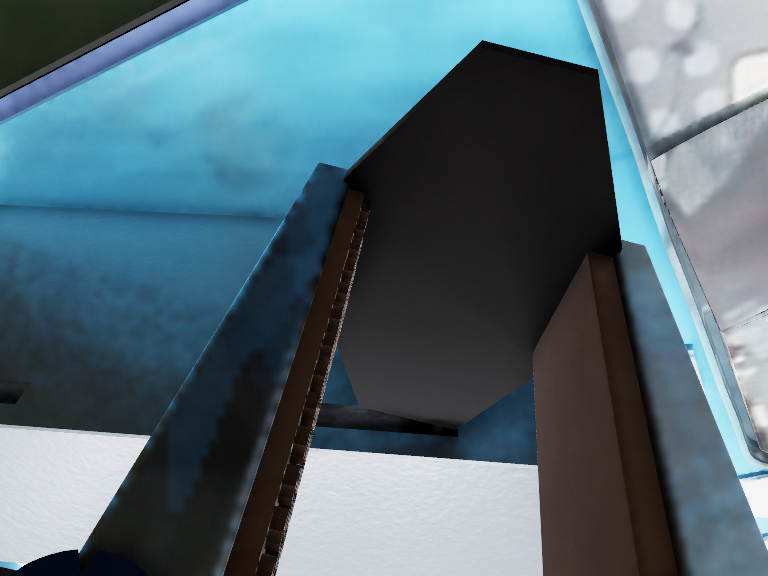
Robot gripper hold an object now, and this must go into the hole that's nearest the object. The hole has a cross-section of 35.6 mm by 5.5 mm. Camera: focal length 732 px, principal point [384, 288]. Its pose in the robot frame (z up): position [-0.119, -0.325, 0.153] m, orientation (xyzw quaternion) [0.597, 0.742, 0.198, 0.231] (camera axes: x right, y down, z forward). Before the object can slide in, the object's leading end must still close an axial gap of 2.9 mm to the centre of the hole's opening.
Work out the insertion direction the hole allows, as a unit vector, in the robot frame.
[0.98, 0.19, 0.00]
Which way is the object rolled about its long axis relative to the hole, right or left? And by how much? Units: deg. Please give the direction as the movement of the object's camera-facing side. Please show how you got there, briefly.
Across its leading end, its midline runs from [356, 401] to [459, 426]
Matched to the hole, that would run from [356, 403] to [459, 425]
So it's rolled about 2° left
Final answer: left, 2 degrees
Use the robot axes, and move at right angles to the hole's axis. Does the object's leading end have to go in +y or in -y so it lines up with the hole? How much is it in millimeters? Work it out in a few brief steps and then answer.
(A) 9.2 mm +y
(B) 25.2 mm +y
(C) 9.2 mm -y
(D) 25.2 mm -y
Move right ≈ -9.2 mm, along [-0.19, 0.97, -0.12]
Move away from the camera ≈ 2.5 mm, along [0.02, -0.12, -0.99]
y: -9.2 × 0.97 + 2.5 × -0.12 = -9.2 mm
Final answer: C
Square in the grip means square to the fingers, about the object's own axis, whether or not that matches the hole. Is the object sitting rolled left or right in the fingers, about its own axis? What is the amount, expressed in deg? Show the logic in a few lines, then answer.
Across its leading end, its midline runs from [356, 401] to [459, 426]
Square in the fingers, that would run from [356, 401] to [459, 426]
So it's rolled about 0°
Final answer: 0 degrees
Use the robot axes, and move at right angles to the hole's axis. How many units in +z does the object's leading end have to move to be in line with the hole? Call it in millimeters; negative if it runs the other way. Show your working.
Move right ≈ -9.2 mm, along [-0.19, 0.97, -0.12]
Move away from the camera ≈ 2.5 mm, along [0.02, -0.12, -0.99]
z: -9.2 × -0.12 + 2.5 × -0.99 = -1.4 mm
Final answer: -1.4
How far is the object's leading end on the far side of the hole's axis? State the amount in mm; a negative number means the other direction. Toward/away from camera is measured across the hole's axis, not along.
-2.5
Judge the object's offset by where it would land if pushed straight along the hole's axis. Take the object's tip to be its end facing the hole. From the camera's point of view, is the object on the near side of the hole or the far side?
The near side.
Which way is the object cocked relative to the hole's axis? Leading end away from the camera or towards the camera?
away
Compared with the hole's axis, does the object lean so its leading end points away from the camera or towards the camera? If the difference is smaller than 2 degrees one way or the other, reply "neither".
away
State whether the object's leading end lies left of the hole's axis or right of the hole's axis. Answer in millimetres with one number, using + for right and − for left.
+9.2
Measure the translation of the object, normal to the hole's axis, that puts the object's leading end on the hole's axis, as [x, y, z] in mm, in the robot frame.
[1.8, -9.3, -1.4]
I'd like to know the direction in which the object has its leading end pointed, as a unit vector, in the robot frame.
[0.98, -0.02, -0.18]
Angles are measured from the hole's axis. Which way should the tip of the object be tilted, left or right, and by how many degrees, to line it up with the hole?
Right, 11 degrees
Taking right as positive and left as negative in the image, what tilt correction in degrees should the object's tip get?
11°
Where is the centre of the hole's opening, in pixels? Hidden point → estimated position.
[352, 416]
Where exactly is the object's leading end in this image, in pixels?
[408, 414]
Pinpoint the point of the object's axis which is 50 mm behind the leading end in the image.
[498, 170]
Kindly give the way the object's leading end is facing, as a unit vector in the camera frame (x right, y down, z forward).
[-0.18, 0.68, 0.72]
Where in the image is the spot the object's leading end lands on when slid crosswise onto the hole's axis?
[351, 404]
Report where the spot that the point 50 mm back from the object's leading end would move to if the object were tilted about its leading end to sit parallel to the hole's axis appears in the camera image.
[412, 120]
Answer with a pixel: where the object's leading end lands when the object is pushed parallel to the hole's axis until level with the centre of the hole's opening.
[408, 426]
